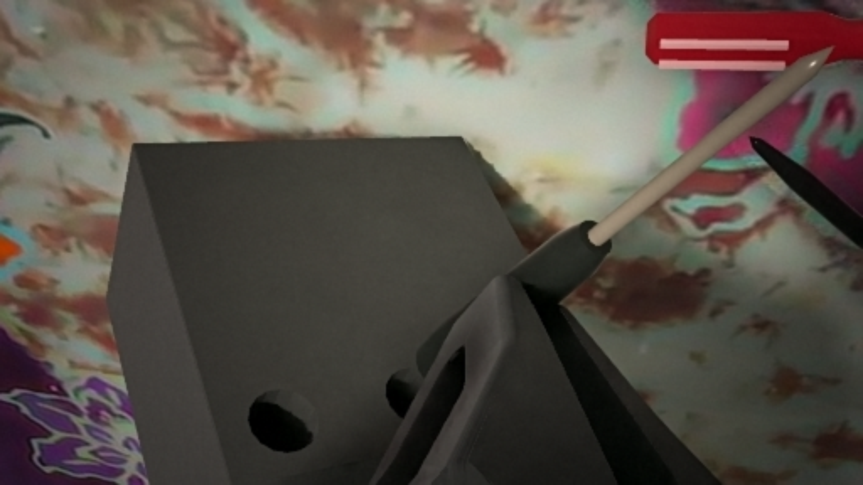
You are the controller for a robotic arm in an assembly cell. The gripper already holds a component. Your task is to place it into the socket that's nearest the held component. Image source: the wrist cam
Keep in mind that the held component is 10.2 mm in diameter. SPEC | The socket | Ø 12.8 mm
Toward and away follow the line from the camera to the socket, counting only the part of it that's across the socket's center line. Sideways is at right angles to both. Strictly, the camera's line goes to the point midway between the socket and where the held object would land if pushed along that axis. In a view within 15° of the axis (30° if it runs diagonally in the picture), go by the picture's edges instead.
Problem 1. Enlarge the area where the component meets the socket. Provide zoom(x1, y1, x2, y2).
zoom(320, 300, 490, 470)
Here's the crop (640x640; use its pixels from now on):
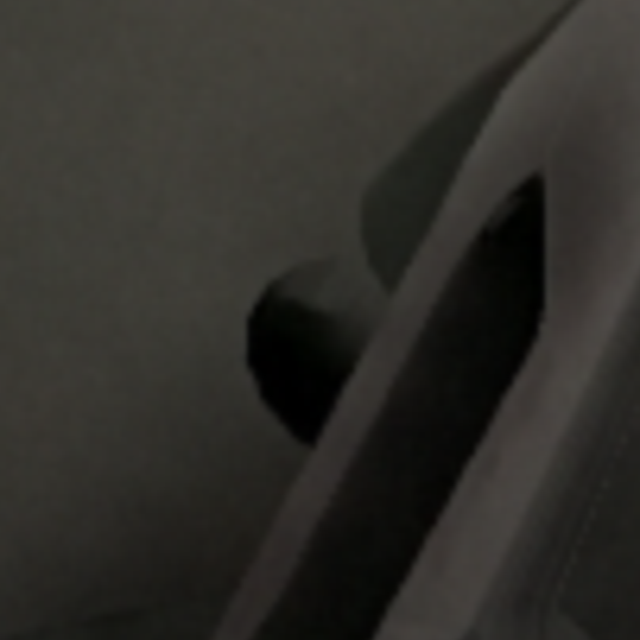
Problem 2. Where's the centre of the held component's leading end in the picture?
(424, 256)
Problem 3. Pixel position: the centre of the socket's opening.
(364, 362)
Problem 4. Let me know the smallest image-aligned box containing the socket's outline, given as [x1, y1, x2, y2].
[246, 257, 480, 470]
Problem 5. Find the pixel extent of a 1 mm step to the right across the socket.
19.3
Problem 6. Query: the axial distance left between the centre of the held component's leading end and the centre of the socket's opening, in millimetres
12.0 mm
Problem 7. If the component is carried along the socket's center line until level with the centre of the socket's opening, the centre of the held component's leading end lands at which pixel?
(344, 384)
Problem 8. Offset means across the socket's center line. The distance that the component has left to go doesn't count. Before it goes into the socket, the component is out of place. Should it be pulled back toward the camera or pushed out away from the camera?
Pushed out
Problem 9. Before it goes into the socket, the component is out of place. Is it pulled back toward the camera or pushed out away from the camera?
Pulled back
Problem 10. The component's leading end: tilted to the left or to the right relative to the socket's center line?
left
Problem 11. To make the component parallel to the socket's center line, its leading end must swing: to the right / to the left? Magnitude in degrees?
right, 12°
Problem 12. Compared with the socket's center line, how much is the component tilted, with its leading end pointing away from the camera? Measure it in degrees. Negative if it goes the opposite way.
+3
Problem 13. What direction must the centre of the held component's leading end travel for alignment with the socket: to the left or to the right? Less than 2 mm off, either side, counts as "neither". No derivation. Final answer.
neither
